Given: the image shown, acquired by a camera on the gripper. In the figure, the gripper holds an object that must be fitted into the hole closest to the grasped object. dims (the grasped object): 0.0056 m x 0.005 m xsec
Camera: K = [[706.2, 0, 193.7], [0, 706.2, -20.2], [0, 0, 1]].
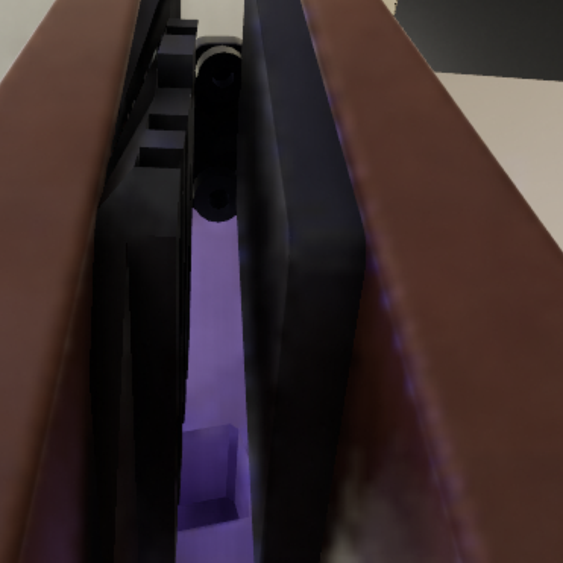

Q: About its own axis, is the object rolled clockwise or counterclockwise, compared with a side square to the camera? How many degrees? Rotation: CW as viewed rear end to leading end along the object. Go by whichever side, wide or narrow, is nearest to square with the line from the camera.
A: 7° counterclockwise

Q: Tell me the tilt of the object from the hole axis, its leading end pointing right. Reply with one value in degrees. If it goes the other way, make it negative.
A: 0

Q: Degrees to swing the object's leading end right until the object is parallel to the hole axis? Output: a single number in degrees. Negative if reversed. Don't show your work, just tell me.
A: 0

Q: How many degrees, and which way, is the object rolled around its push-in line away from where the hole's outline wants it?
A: 9° clockwise.

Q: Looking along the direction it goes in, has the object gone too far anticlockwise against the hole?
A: No

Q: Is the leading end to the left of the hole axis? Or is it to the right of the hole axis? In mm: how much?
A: 0.6 mm right

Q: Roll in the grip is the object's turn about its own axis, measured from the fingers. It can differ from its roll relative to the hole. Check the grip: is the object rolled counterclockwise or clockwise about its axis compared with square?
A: counterclockwise

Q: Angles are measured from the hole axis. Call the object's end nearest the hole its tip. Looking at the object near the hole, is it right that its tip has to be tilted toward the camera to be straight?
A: No

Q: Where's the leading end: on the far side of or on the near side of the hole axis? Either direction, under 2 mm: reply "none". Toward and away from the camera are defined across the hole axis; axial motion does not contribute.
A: far side

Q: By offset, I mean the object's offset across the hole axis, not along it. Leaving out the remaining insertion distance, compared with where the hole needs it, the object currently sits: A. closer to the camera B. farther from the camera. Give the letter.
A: B

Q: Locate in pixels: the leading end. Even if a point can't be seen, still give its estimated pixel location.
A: (215, 210)

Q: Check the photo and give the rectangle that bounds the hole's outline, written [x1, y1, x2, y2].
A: [139, 425, 259, 532]

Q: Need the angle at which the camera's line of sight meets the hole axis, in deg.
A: 41

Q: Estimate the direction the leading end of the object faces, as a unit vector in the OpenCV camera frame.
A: [-0.03, 0.98, 0.20]

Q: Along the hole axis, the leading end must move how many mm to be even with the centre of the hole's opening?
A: 28.5 mm

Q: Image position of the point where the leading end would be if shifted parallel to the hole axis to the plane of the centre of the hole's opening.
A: (205, 445)

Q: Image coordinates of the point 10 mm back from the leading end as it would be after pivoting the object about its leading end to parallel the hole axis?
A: (219, 116)
